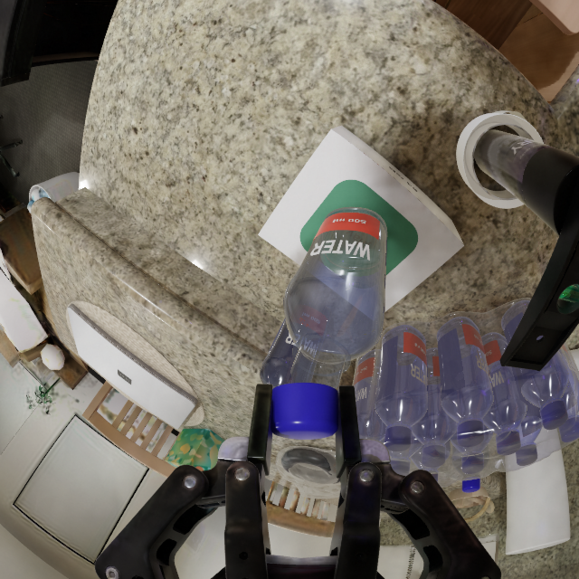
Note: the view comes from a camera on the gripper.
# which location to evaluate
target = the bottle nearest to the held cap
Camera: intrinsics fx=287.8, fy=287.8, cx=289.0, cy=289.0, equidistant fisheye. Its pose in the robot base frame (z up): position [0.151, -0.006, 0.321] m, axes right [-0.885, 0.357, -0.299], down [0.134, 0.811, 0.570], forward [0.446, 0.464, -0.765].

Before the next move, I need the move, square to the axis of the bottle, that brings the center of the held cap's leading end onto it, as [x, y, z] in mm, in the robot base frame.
[-0.1, 4.2, 0.0]
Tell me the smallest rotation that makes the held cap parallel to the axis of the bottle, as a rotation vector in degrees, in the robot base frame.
[19, 8, 0]
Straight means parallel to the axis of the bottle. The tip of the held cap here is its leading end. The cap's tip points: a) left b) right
a
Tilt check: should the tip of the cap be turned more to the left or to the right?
right
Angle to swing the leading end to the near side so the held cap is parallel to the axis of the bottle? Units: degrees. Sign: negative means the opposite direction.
-13.2
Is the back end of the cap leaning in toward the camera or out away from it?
away
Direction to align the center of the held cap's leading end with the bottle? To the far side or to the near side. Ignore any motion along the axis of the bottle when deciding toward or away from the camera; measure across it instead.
Far side
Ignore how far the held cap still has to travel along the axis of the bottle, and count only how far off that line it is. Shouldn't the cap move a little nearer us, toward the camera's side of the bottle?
No
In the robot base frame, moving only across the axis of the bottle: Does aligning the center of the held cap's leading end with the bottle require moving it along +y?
Yes
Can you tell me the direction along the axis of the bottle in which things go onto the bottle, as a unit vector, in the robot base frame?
[0.00, 0.00, -1.00]
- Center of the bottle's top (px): [314, 378]
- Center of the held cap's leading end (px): [304, 393]
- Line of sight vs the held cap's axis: 72.0 degrees
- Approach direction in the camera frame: [0.30, -0.57, 0.77]
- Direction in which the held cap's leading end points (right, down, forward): [0.04, -0.78, 0.62]
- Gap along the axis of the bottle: 13 mm
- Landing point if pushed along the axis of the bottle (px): [311, 372]
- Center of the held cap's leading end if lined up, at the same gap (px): [307, 398]
